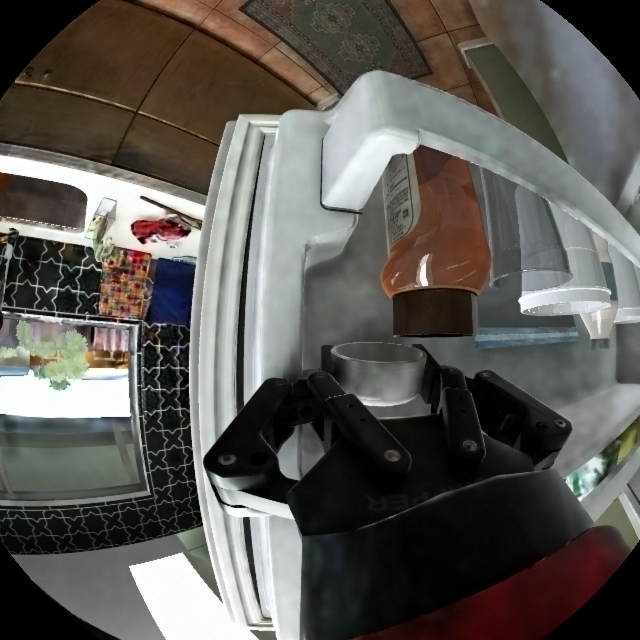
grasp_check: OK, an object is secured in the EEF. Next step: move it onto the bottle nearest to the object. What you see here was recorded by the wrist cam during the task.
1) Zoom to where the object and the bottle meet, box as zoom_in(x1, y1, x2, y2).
zoom_in(220, 230, 530, 540)
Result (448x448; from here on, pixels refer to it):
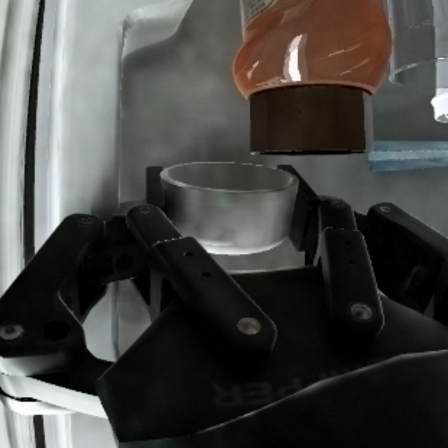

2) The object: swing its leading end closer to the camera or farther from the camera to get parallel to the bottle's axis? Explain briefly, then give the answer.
If it were straight, the object would be seen about 91° from end-on
It's seen about 102° from end-on
Its tail end leans 102 - 91 = 11° farther from the camera, so its leading end points closer to the camera
=> farther

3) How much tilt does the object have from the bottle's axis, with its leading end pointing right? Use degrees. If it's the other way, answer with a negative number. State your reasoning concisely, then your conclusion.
Leading end at (229, 174)
20 mm back along its center line: (226, 223)
If it were straight, that would be at (228, 225)
The difference has a component of 3.0 px left
At about 2.5 px/mm, that's 3.0 / 2.5 = 1.2 mm
Its tail end leans asin(1.2 / 20) = 3° that way, so its leading end points right
=> 3

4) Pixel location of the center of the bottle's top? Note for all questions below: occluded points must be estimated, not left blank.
(310, 153)

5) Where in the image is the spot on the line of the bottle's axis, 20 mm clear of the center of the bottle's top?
(309, 207)

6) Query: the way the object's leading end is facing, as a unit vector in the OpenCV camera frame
[0.02, -0.99, -0.10]

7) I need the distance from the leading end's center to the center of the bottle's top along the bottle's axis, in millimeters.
7.9 mm

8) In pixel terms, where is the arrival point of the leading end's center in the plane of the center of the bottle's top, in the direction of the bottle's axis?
(230, 154)
